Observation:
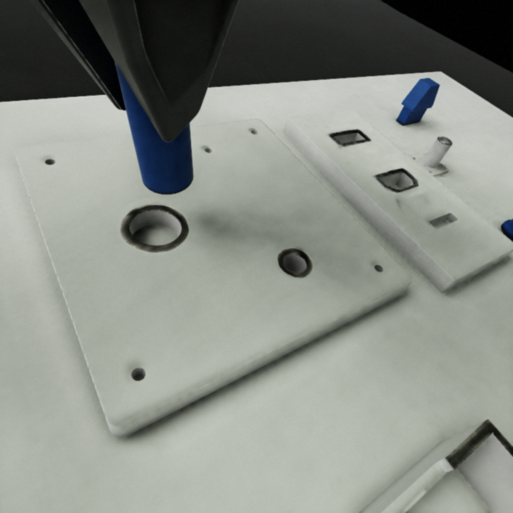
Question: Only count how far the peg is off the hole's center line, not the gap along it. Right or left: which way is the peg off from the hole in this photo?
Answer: It's off to the right.

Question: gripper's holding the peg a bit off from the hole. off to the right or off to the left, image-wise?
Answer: to the right

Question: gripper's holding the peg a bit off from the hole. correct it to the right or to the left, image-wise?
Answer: to the left

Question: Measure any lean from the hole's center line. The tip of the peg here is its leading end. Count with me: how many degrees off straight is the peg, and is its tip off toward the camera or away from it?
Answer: 6 degrees, away from the camera.

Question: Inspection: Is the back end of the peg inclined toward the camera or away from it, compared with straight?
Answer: The back end is inclined 6° toward the camera.

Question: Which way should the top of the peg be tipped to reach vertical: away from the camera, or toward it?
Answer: away

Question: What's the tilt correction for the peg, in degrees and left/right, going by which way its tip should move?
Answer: 8° left

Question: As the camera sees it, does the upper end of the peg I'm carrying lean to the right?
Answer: No

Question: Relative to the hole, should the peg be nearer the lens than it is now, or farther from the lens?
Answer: Nearer

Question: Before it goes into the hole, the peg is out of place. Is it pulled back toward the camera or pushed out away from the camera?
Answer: Pushed out
